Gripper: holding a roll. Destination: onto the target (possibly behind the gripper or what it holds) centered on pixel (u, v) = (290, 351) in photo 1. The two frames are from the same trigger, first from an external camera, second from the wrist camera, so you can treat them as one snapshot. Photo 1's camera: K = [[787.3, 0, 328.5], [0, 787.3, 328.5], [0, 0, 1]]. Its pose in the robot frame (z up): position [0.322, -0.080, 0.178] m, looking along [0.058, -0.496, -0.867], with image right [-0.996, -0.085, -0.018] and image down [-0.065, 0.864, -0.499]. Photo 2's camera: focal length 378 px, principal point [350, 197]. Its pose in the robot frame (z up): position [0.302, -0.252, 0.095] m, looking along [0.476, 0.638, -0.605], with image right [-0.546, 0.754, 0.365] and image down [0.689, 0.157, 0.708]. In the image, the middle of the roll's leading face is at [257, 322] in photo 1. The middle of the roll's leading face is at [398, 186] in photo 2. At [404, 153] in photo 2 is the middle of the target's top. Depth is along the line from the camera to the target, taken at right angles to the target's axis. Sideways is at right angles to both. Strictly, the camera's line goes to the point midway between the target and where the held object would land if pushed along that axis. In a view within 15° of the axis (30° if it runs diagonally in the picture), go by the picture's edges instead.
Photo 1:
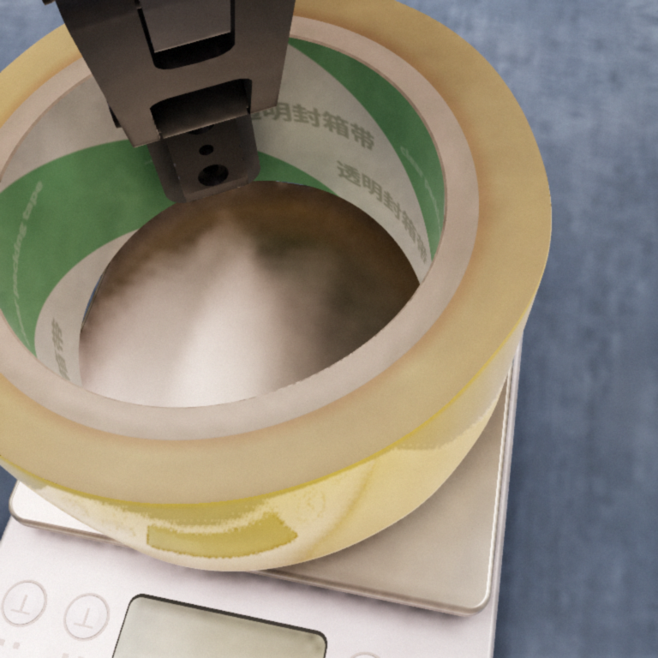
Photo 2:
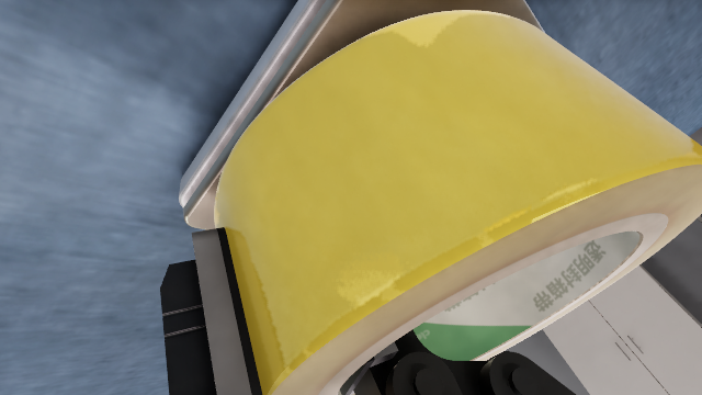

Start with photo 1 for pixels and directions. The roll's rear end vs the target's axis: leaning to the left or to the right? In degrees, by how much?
2.5 deg left
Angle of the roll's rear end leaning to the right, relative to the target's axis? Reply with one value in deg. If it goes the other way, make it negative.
-2.5
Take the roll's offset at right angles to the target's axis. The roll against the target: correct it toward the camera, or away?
toward the camera
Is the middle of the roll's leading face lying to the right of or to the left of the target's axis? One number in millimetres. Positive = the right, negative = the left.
-6.3
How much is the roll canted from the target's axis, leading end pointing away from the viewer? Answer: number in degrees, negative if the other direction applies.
+1.6
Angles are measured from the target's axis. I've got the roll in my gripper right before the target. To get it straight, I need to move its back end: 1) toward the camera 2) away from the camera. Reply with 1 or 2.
2
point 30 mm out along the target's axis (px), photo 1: [281, 279]
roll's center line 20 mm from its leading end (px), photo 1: [244, 274]
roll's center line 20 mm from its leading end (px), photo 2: [430, 238]
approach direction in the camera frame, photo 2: [-0.36, -0.71, 0.61]
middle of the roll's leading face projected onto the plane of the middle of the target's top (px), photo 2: [386, 168]
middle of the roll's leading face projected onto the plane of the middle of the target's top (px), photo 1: [261, 341]
